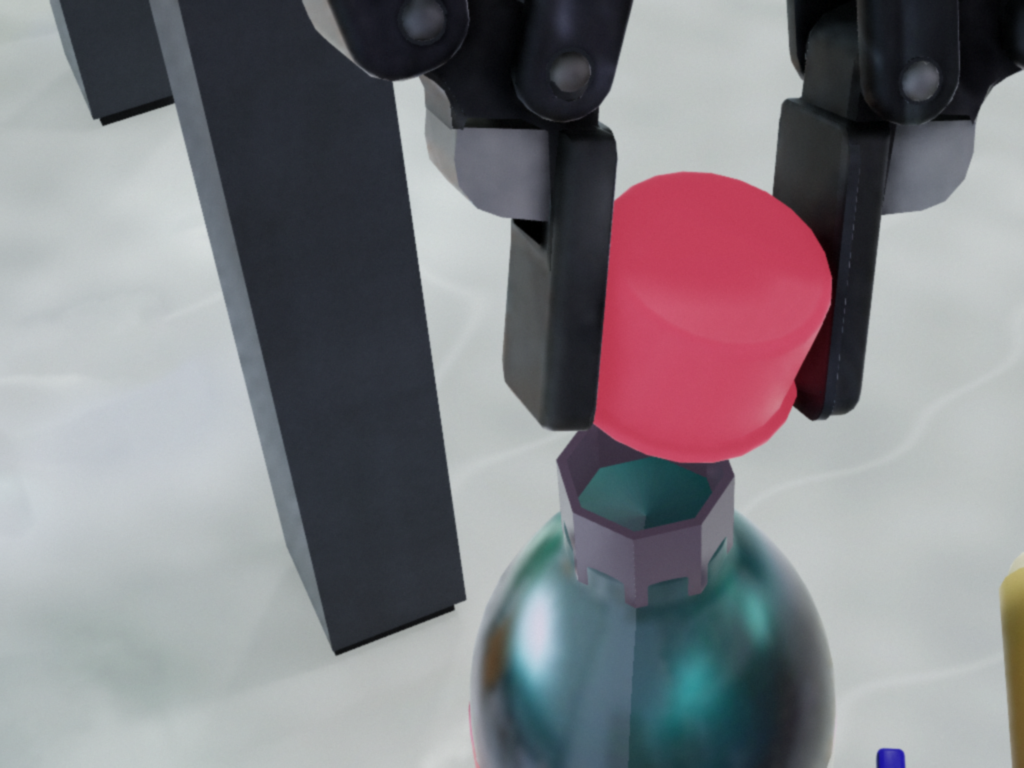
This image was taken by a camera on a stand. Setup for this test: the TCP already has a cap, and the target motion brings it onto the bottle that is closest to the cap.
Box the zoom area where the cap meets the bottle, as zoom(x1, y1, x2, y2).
zoom(350, 110, 980, 740)
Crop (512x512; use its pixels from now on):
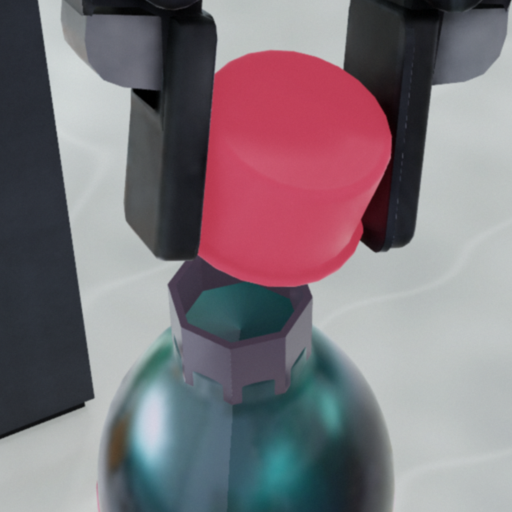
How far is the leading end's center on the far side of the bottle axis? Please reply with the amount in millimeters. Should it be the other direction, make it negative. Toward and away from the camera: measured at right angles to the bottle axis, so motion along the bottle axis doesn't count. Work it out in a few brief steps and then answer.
Leading end at (262, 203), bottle at (238, 290)
Gap along the axis ≈ 33.7 mm
Pushed straight on, it lands at (262, 331)
Its miss has a component of 41.2 px nearer to the camera
Scale that way ≈ 4.46 px/mm
Offset = 41.2 / 4.46 = 9.2 mm
So: -9.2
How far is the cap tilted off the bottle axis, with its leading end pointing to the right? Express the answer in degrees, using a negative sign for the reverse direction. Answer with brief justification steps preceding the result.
Leading end at (262, 203)
20 mm back along its center line: (297, 123)
If it were straight, that would be at (262, 116)
The difference has a component of 34.9 px to the right
At about 6.67 px/mm, that's 34.9 / 6.67 = 5.2 mm
Its tail end leans asin(5.2 / 20) = 15° that way, so its leading end points to the left
So: -15
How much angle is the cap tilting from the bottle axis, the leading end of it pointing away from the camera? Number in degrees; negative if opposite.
3
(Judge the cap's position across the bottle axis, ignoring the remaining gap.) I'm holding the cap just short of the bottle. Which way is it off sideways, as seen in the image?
Right.
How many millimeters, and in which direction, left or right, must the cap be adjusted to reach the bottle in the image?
4.2 mm, left
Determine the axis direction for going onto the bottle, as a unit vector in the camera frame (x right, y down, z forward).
[0.06, 0.65, 0.75]
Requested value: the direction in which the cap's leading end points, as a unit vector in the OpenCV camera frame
[-0.20, 0.60, 0.78]
